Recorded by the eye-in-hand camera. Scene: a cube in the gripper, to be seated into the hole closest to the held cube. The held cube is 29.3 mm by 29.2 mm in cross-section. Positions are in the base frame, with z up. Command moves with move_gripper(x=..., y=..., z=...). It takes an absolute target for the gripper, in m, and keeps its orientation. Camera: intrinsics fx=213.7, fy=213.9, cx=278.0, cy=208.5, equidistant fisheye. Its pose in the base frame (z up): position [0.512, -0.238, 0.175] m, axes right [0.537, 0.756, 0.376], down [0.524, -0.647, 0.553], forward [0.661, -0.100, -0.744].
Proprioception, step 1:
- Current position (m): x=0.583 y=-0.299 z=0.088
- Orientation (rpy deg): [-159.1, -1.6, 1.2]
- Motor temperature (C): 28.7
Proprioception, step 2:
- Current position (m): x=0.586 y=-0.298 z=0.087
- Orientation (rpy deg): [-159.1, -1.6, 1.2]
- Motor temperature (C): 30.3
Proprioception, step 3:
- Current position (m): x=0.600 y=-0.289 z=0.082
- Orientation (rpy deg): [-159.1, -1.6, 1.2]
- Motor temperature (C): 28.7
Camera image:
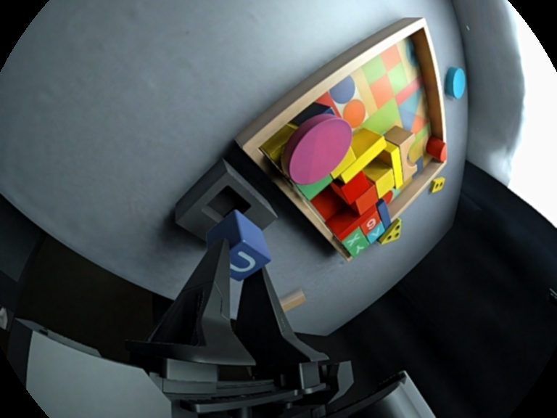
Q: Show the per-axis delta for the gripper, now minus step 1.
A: x=0.017 y=0.010 z=-0.006
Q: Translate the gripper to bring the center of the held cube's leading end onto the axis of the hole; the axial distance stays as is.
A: move_gripper(x=0.599, y=-0.287, z=0.082)
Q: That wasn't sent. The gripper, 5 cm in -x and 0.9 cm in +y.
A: move_gripper(x=0.550, y=-0.280, z=0.082)
